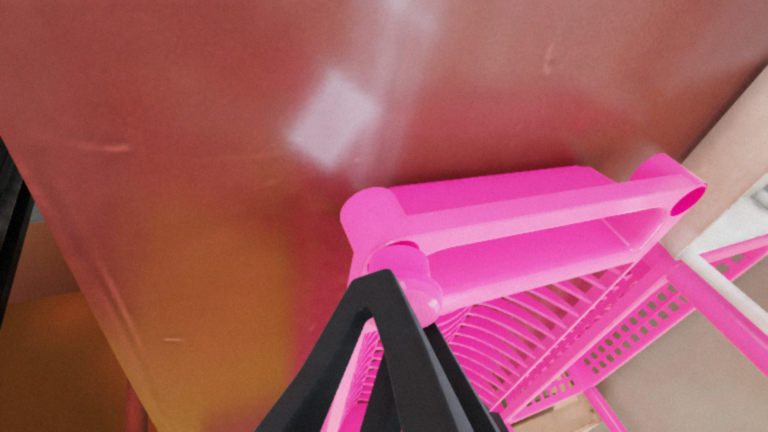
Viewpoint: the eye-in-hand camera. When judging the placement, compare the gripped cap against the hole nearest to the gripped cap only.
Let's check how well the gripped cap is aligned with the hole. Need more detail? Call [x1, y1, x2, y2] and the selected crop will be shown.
[300, 150, 470, 320]
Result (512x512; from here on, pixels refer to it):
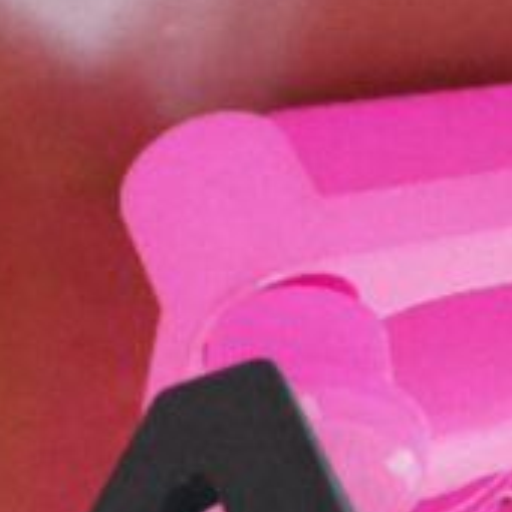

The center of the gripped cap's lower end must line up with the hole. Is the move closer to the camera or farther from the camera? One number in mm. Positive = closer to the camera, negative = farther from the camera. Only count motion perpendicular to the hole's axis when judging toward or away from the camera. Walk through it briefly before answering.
Leading end at (297, 344), hole at (282, 331)
Gap along the axis ≈ 12.2 mm
Pushed straight in, it lands at (260, 272)
Its miss has a component of 62.6 px closer to the camera
Scale that way ≈ 4.14 px/mm
Offset = 62.6 / 4.14 = 15.1 mm
Final answer: -15.1

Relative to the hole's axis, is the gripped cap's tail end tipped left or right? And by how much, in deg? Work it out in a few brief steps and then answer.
Leading end at (297, 344)
10 mm back along its center line: (299, 412)
If it were straight, that would be at (330, 410)
The difference has a component of 29.3 px left
At about 8.54 px/mm, that's 29.3 / 8.54 = 3.4 mm
Its tail end leans asin(3.4 / 10) = 20° that way, so its leading end points right
Final answer: 20° left

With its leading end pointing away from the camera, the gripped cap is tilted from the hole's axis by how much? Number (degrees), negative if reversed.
10

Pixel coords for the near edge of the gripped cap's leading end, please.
(274, 287)
